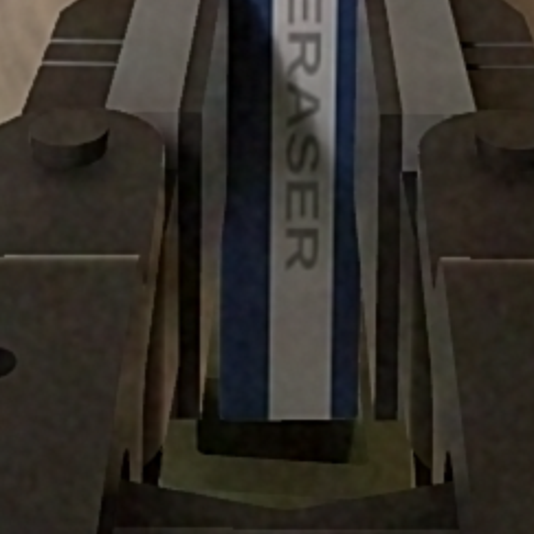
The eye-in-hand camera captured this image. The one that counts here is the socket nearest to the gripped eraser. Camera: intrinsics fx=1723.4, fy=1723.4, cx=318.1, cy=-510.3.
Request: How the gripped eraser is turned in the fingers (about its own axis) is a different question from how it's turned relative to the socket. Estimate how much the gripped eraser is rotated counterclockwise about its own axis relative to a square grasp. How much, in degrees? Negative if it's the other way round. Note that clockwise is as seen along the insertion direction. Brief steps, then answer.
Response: Across its leading end, its midline runs from (219, 396) to (357, 395)
Square in the fingers, that would run from (219, 395) to (357, 396)
So it's rolled about 1° counterclockwise
Answer: +1
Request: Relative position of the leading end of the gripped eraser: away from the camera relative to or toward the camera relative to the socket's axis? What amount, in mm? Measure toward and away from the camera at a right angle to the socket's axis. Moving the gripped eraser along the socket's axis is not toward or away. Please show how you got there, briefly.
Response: Leading end at (288, 395), socket at (280, 420)
Gap along the axis ≈ 3.8 mm
Pushed straight in, it lands at (283, 434)
Its miss has a component of 13.5 px toward the camera
Scale that way ≈ 7.37 px/mm
Offset = 13.5 / 7.37 = 1.8 mm
Answer: 1.8 mm toward
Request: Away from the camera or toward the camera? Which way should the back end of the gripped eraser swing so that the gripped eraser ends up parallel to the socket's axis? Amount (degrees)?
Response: 1 deg away
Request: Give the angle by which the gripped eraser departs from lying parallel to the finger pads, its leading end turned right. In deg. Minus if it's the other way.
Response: 0
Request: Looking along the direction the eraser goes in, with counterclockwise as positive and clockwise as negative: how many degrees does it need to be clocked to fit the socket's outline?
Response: 2°
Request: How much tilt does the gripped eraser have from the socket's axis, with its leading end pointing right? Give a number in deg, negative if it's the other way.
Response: +7
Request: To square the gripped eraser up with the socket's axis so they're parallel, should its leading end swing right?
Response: no
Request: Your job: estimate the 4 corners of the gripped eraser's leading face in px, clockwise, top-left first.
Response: (220, 370), (355, 369), (359, 422), (218, 423)
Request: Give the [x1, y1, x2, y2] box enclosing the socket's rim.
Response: [196, 377, 369, 465]
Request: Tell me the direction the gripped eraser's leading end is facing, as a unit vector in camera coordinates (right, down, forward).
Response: [-0.01, 0.99, 0.14]
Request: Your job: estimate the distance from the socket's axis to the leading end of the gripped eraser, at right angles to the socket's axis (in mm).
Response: 1.9
